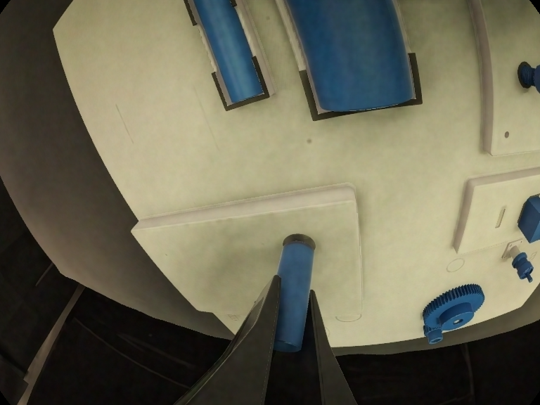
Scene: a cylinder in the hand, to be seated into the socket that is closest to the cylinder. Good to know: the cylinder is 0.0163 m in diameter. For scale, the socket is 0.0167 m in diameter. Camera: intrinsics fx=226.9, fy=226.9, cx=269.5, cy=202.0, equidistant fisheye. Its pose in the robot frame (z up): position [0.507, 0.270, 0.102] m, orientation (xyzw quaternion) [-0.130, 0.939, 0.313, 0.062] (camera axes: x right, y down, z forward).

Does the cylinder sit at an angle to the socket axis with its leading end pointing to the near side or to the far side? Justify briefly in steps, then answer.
If it were straight, the cylinder would be seen about 47° from end-on
It's seen about 51° from end-on
Its rear end leans 51 - 47 = 4° to the far side, so its leading end points to the near side
Answer: Near side

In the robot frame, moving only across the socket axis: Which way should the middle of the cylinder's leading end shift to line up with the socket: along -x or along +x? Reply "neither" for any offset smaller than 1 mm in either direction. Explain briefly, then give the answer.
Move right ≈ 0.0 mm, along [-0.98, -0.20, 0.00]
Move to the far side ≈ 0.4 mm, along [-0.20, 0.98, 0.00]
x: 0.0 × -0.98 + 0.4 × -0.2 = -0.1 mm
Answer: neither

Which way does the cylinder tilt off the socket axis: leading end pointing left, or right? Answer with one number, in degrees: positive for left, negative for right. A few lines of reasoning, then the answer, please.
Leading end at (298, 251)
30 mm back along its center line: (288, 304)
If it were straight, that would be at (290, 302)
The difference has a component of 1.2 px left
At about 2.38 px/mm, that's 1.2 / 2.38 = 0.5 mm
Its rear end leans asin(0.5 / 30) = 1° that way, so its leading end points right
Answer: -1

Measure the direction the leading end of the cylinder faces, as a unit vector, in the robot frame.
[0.00, -0.07, -1.00]

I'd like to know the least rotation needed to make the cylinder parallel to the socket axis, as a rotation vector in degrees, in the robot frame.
[4, 0, 0]
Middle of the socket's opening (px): (299, 245)
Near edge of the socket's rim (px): (300, 234)
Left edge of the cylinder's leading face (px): (282, 248)
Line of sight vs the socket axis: 46 deg
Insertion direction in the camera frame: [0.20, -0.57, 0.80]
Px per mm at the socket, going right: 1.9
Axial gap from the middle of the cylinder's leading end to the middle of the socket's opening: 4.1 mm
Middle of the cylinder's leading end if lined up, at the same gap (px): (298, 251)
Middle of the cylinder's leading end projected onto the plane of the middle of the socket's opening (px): (299, 245)
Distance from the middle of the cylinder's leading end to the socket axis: 0.4 mm
